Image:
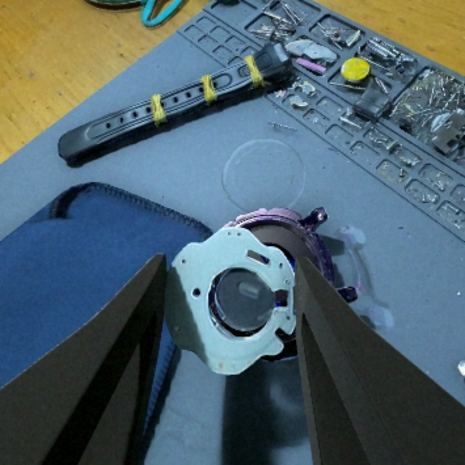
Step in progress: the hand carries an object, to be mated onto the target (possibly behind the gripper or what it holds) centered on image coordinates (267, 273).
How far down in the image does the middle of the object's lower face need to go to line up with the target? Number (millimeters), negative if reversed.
-11.4
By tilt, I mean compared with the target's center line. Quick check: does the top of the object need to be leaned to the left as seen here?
Yes.
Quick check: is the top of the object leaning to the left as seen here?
No.
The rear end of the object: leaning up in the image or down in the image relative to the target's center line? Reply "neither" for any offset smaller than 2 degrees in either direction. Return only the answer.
Down
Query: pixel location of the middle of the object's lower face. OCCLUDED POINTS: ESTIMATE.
(231,295)
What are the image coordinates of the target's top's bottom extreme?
(269,329)
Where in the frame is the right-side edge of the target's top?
(317,271)
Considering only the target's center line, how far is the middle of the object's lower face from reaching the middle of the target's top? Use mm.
Unclear from nearly end-on: probably 25 to 41 mm. A side view would settle it.
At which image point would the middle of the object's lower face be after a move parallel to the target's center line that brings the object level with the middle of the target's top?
(249,306)
